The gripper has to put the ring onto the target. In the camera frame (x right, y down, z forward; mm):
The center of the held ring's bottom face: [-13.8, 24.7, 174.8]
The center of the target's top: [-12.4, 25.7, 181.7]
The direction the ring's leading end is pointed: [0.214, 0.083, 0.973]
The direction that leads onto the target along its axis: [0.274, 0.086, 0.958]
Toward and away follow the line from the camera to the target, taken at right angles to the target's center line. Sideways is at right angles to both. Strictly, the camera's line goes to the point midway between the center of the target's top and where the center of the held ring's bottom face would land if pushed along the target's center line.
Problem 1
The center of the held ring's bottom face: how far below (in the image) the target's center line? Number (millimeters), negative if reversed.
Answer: -0.3
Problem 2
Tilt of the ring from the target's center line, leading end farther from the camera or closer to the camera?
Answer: Farther
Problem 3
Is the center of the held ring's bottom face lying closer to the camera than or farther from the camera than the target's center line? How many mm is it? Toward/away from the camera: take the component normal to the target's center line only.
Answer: 0.7 mm closer
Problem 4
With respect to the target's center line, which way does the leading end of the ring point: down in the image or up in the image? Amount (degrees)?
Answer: 0.8 degrees up
